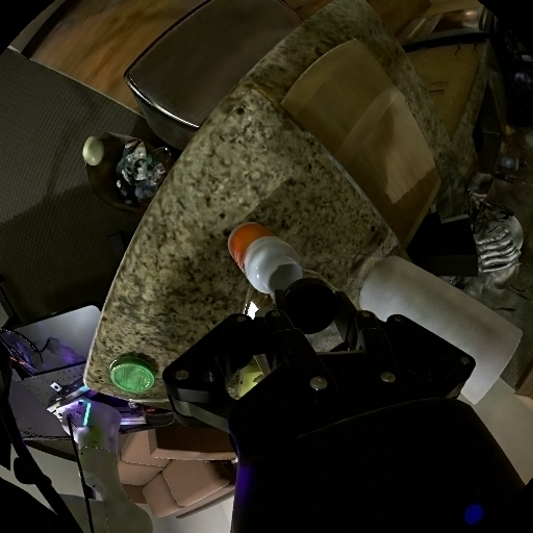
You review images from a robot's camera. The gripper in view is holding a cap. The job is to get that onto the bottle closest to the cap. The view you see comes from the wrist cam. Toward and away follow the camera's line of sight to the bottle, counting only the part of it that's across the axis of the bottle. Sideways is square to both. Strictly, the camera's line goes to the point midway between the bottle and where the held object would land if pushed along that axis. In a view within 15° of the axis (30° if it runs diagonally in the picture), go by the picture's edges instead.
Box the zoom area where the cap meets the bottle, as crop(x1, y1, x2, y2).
crop(240, 250, 360, 370)
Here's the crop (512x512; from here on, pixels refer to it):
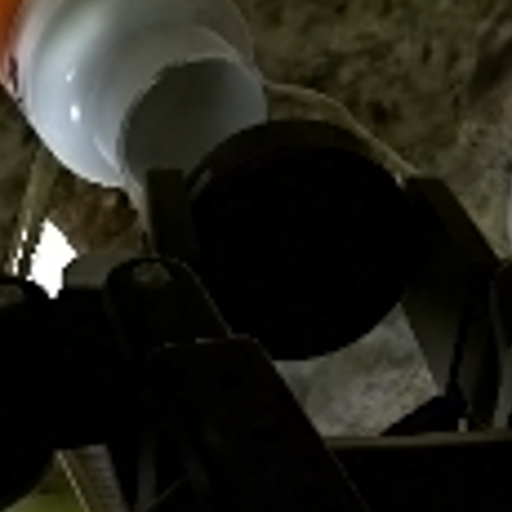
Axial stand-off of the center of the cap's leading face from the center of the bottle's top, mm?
30 mm
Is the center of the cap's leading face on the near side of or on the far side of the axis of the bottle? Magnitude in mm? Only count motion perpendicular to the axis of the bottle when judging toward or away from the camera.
Far side, 4 mm
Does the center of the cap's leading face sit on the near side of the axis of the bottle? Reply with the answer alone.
No
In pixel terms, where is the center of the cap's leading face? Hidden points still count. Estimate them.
x=285, y=223
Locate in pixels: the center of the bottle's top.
x=197, y=131
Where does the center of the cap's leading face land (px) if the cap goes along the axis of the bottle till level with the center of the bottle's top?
x=206, y=143
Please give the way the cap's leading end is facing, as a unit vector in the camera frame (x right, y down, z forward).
[-0.03, -0.31, 0.95]
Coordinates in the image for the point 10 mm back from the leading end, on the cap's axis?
x=296, y=250
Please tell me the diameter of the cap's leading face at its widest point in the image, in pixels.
229 px
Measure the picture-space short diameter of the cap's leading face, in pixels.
198 px
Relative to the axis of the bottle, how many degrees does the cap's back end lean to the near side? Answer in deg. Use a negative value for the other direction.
19
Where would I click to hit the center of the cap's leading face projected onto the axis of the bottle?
x=276, y=211
